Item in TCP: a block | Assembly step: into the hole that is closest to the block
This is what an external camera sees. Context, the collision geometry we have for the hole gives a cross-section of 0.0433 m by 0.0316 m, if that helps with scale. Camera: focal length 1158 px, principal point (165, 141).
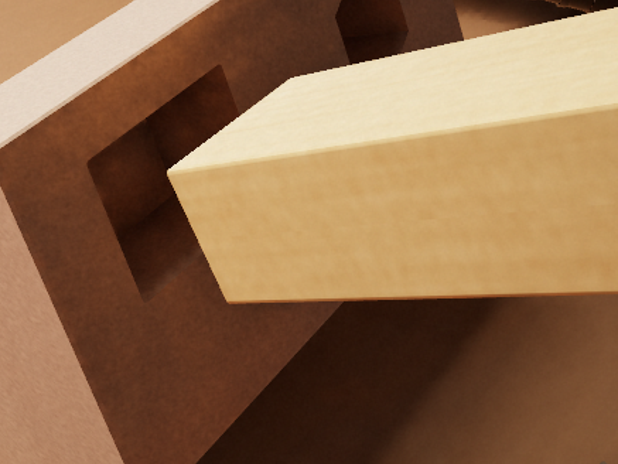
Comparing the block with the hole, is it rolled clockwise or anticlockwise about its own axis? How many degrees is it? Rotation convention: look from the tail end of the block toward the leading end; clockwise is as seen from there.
1° clockwise
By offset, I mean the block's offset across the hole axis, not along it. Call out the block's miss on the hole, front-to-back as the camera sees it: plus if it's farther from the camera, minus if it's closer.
-5.4 mm
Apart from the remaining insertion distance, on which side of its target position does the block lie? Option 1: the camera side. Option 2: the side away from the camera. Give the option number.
1
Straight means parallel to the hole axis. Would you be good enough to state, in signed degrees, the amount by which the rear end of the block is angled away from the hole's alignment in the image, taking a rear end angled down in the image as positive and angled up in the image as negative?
-6°
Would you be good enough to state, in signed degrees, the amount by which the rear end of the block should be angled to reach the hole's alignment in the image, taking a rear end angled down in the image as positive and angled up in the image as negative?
+6°
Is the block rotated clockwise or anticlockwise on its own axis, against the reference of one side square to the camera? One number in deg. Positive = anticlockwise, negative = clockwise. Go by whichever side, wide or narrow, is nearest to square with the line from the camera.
24
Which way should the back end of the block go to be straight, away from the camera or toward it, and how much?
Away from the camera, 4 degrees.
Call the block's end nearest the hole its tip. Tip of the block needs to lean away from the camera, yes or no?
No
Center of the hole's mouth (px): (184, 179)
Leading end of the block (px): (259, 186)
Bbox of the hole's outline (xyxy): [85, 62, 267, 305]
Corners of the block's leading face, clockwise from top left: (163, 171), (290, 77), (342, 199), (226, 305)
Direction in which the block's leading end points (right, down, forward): [-0.66, 0.12, 0.74]
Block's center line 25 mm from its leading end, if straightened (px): (374, 187)
